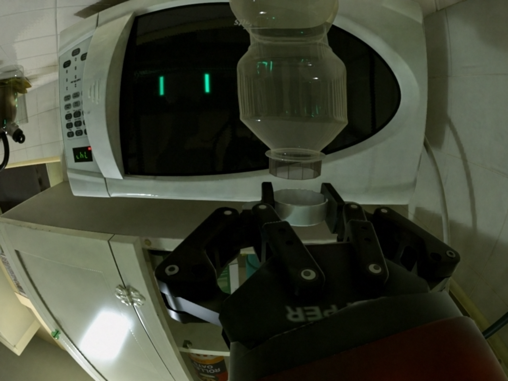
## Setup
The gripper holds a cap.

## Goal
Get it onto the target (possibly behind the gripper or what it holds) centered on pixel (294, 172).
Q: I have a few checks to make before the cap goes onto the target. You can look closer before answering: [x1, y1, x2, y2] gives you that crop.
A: [250, 140, 360, 250]
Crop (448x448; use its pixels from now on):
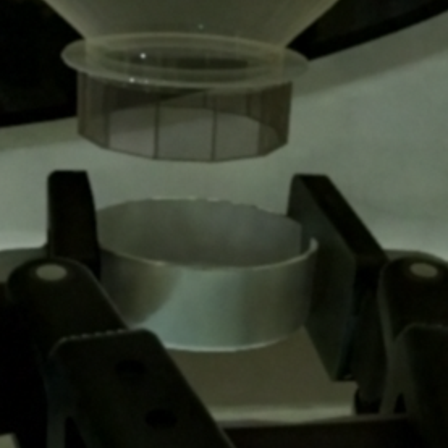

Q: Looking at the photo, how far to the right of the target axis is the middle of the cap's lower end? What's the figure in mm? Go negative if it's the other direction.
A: 3.9

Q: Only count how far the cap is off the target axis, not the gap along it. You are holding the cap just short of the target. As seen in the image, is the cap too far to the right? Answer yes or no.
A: Yes

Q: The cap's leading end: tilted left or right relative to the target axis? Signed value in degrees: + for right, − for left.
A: 0

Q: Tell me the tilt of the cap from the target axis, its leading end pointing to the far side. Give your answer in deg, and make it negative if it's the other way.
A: 4

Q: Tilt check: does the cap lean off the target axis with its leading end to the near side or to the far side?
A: far side
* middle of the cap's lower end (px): (200, 229)
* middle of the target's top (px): (182, 130)
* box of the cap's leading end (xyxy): [82, 196, 317, 270]
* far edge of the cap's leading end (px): (200, 197)
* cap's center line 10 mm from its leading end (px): (195, 284)
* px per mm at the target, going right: 6.1
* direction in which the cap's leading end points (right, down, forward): [0.01, -0.96, -0.28]
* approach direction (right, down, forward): [-0.01, -0.94, -0.34]

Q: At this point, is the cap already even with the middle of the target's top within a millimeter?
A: no
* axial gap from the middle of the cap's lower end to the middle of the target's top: 17.2 mm
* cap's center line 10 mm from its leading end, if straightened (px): (196, 283)
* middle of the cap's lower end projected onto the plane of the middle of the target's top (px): (206, 130)
